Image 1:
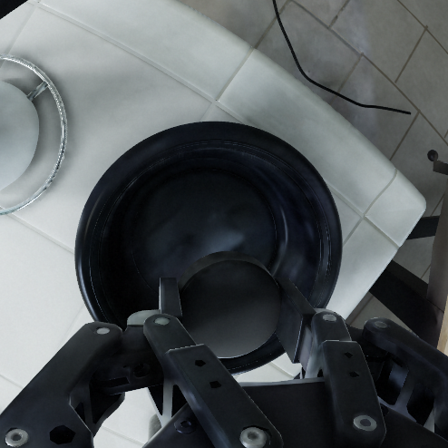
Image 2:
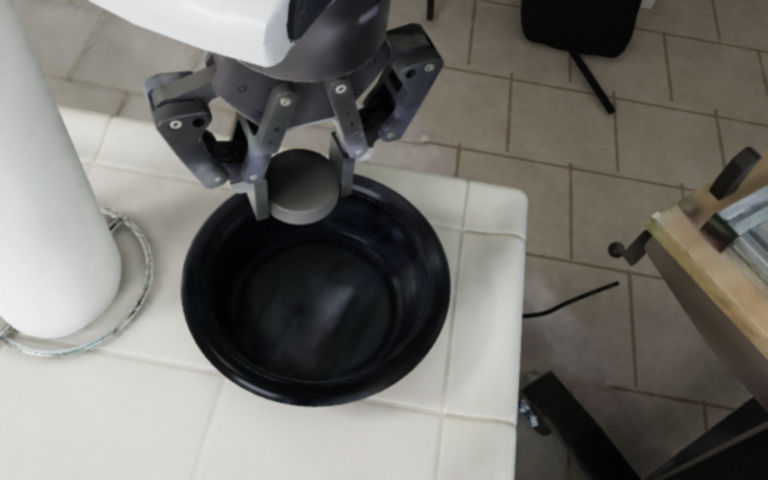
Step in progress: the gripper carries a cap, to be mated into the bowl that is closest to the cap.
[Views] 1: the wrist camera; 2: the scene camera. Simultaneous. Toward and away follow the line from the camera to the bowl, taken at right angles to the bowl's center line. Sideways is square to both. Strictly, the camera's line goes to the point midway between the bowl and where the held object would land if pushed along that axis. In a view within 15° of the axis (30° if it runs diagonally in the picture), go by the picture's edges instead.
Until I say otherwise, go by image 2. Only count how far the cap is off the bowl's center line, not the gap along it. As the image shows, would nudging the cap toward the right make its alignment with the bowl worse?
No
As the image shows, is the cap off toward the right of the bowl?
No
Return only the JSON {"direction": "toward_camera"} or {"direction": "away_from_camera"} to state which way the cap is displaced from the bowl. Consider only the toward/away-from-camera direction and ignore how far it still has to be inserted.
{"direction": "away_from_camera"}
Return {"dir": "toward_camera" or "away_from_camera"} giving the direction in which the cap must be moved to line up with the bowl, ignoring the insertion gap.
{"dir": "toward_camera"}
